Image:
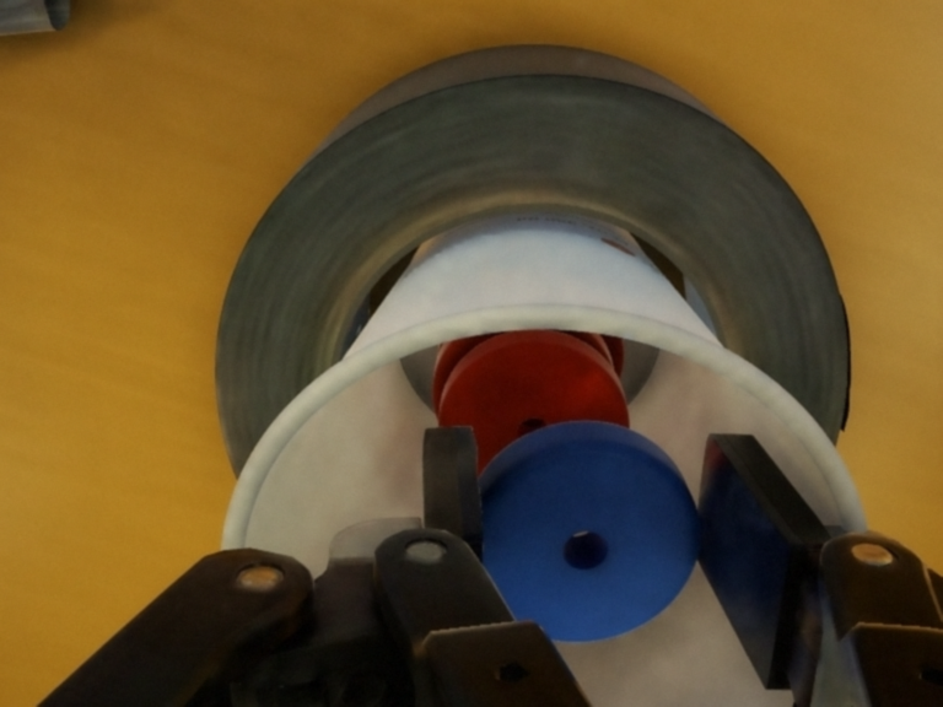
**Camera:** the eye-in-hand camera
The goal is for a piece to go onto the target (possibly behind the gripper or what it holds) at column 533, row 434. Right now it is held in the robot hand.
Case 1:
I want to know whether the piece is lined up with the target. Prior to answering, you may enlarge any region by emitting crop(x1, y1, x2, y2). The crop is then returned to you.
crop(350, 220, 760, 630)
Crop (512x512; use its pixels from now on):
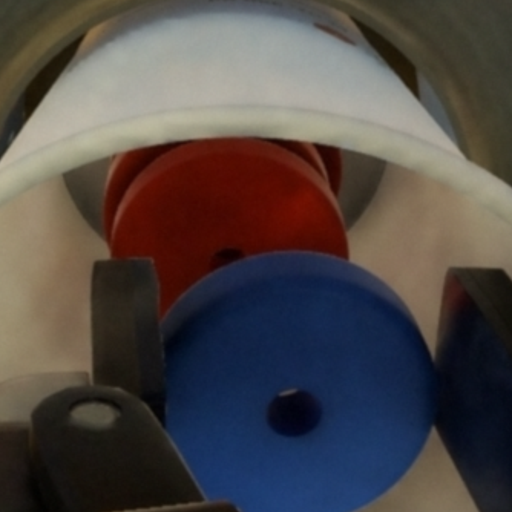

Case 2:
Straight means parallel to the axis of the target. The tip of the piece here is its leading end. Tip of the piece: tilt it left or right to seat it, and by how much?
Right by 4°

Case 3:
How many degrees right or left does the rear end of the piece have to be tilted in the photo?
4° left.

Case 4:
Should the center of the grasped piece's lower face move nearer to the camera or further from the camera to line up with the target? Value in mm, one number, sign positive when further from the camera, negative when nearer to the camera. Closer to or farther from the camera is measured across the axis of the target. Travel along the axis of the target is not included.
0.8

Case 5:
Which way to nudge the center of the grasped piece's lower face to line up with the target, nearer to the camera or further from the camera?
Further

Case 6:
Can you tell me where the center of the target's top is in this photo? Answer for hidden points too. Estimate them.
(229, 268)

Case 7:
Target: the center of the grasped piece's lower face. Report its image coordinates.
(282, 371)

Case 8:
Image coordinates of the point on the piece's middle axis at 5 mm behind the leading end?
(288, 392)

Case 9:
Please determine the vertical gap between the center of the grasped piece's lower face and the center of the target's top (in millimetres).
31.4

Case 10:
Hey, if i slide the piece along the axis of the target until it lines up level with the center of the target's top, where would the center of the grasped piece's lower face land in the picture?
(269, 260)

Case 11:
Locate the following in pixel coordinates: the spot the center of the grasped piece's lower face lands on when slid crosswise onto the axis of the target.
(236, 380)

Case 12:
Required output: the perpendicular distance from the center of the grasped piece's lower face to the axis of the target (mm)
6.3
